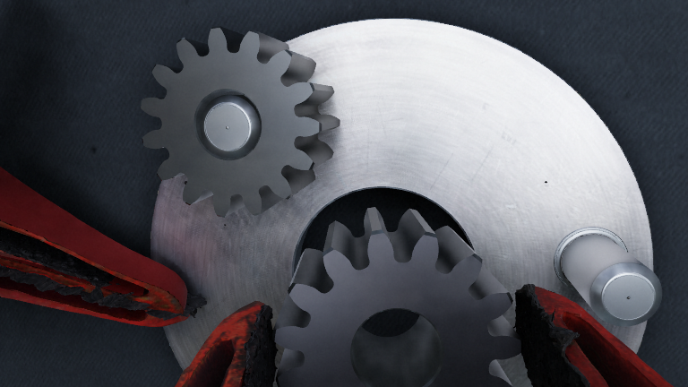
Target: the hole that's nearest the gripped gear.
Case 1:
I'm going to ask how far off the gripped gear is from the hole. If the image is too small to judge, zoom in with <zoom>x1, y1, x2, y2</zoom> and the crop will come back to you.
<zoom>200, 27, 560, 387</zoom>
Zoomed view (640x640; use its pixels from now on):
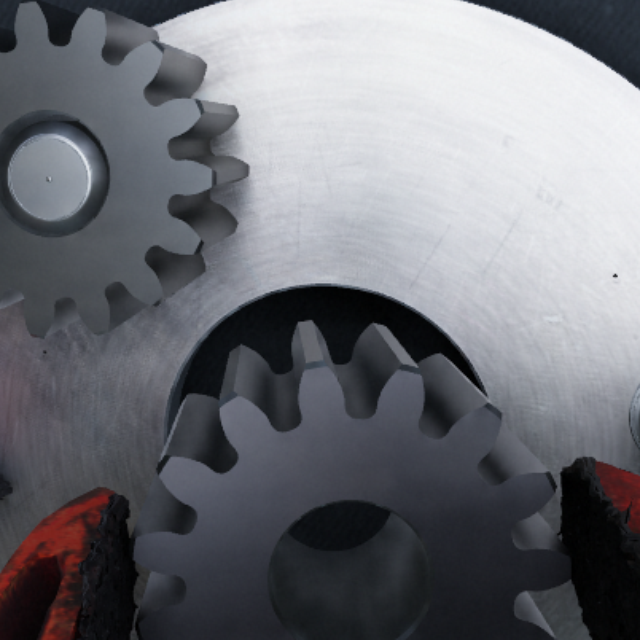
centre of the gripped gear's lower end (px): (332, 490)
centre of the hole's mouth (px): (325, 447)
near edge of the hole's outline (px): (360, 289)
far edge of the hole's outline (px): (292, 595)
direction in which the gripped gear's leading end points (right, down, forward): [0.01, -0.13, 0.99]
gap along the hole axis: 2.9 cm
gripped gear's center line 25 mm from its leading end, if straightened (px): (313, 589)
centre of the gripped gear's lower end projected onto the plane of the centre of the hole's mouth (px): (346, 418)
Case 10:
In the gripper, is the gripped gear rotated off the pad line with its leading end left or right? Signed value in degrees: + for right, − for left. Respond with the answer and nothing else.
0
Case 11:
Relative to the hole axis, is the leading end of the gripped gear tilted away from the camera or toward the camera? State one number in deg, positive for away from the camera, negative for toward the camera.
+4
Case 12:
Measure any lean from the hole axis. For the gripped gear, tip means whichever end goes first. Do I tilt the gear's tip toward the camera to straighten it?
Yes.
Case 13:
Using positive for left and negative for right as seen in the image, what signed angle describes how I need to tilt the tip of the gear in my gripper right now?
-7°
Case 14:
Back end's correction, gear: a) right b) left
b
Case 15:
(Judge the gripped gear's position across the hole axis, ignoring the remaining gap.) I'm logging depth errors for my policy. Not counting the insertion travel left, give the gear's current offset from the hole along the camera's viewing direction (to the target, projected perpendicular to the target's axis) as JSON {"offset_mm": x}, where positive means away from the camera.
{"offset_mm": -5}
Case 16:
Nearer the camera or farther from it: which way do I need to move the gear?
Farther from it.
